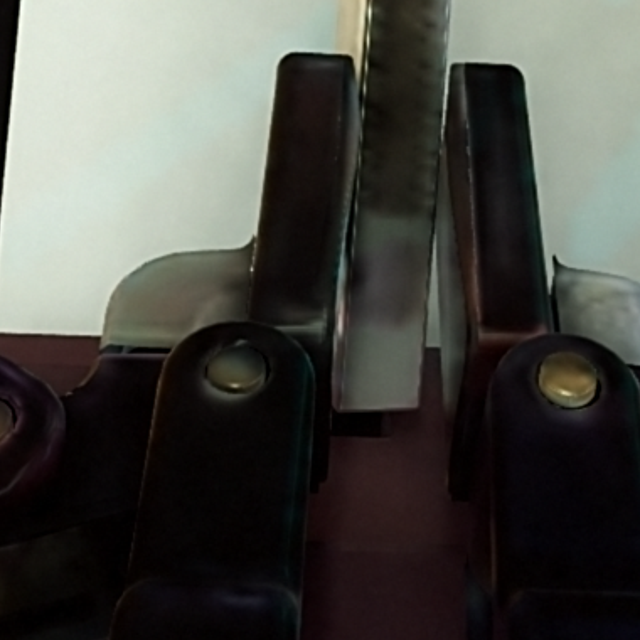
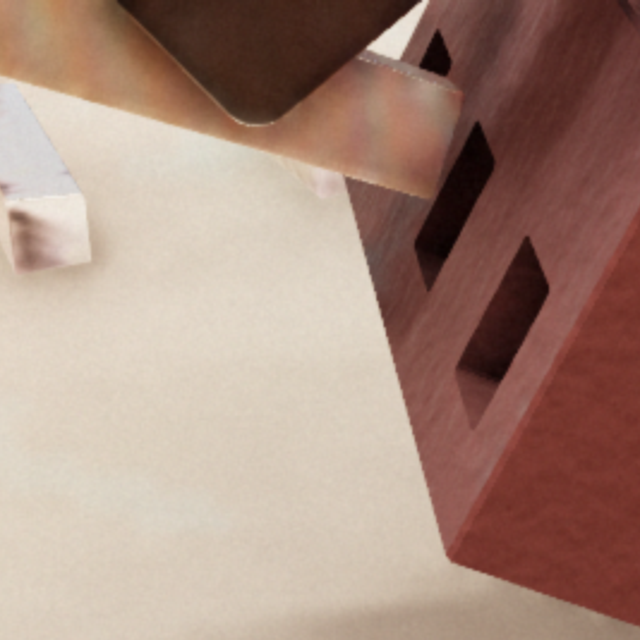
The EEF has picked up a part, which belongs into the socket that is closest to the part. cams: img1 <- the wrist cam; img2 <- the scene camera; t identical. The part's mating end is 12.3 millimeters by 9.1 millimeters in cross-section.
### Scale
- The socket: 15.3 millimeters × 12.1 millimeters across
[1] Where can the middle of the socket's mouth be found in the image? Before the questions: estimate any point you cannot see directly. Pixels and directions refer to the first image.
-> (332, 403)
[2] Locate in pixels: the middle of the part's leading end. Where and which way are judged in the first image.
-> (365, 396)
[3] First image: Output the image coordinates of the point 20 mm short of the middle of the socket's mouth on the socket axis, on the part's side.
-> (345, 225)
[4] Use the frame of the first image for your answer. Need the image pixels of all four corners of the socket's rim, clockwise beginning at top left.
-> (276, 371), (384, 374), (392, 437), (276, 434)
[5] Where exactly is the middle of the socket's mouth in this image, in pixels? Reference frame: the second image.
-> (453, 205)
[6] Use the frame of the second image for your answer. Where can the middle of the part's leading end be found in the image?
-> (441, 139)
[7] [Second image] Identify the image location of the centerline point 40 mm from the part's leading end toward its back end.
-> (54, 18)
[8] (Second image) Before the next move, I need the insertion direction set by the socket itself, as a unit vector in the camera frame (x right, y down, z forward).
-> [0.89, 0.32, 0.32]
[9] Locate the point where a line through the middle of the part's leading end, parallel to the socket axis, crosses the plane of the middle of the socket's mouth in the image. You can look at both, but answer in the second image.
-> (470, 151)
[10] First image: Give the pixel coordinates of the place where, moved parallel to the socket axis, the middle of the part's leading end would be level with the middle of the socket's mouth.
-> (363, 425)
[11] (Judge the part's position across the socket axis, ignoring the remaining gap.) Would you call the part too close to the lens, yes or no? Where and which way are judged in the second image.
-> No
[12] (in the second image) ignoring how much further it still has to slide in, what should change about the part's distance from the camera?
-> make it closer
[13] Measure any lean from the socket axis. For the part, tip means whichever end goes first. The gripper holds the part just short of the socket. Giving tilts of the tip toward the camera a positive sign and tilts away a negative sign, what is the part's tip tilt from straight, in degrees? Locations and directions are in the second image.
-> +2°
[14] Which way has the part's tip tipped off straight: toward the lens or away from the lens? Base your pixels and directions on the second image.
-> Toward the lens, by 2°.
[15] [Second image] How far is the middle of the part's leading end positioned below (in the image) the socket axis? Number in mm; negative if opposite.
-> -5.7
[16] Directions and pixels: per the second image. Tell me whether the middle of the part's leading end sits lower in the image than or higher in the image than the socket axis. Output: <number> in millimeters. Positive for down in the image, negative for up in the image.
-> -5.7
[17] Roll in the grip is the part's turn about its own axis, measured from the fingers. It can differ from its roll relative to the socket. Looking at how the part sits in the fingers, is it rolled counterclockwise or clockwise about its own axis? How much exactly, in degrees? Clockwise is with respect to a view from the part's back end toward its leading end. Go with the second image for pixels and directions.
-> Counterclockwise, 14 degrees
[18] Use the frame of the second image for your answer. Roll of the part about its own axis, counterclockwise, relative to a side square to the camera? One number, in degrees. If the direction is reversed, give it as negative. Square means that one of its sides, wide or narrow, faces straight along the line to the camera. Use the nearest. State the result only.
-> -7
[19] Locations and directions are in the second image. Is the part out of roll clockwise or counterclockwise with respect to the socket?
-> Counterclockwise
